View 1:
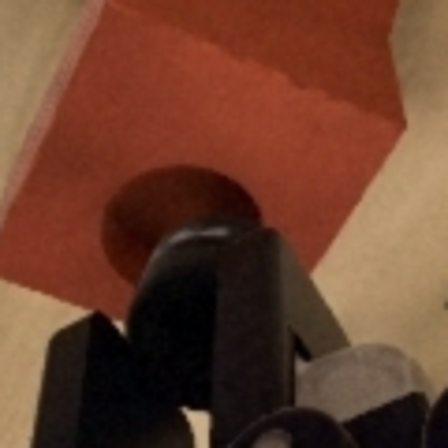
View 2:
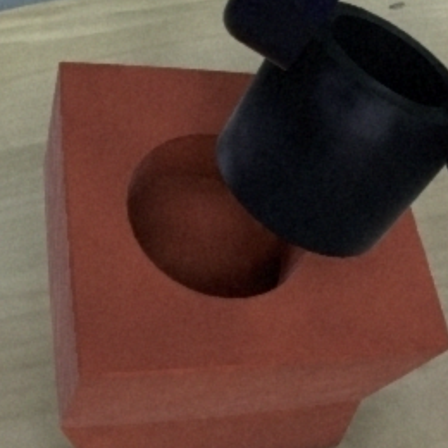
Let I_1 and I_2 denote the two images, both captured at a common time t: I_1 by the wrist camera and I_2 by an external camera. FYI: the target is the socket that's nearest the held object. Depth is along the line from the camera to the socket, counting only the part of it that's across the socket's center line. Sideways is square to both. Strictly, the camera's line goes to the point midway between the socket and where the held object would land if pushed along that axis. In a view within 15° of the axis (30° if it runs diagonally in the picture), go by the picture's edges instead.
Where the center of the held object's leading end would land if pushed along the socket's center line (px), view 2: [259, 241]
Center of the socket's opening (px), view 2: [221, 210]
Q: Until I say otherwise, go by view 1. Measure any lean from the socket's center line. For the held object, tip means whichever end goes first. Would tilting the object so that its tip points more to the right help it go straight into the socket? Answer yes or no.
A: no
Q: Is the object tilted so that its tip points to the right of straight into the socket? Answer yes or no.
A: yes
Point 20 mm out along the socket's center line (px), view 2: [280, 110]
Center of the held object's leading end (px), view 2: [303, 182]
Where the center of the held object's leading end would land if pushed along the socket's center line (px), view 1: [223, 224]
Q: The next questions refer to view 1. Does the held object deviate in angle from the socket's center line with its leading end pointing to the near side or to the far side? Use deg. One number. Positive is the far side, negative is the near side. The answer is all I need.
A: 14
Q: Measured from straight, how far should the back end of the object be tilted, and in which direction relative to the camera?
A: 14°, away from the camera
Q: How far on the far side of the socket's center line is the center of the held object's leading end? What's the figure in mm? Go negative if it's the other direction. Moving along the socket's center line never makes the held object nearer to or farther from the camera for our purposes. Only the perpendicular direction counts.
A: -2.1
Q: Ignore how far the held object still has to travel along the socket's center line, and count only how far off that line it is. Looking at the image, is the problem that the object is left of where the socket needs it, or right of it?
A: It's right of it.
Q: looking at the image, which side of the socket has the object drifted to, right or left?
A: right
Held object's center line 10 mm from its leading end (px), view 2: [353, 113]
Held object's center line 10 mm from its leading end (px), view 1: [212, 319]
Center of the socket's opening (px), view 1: [182, 235]
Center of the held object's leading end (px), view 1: [221, 286]
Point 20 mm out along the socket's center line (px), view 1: [176, 327]
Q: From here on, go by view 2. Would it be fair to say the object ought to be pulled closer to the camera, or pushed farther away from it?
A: pushed
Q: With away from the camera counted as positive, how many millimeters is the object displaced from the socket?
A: -0.8 mm
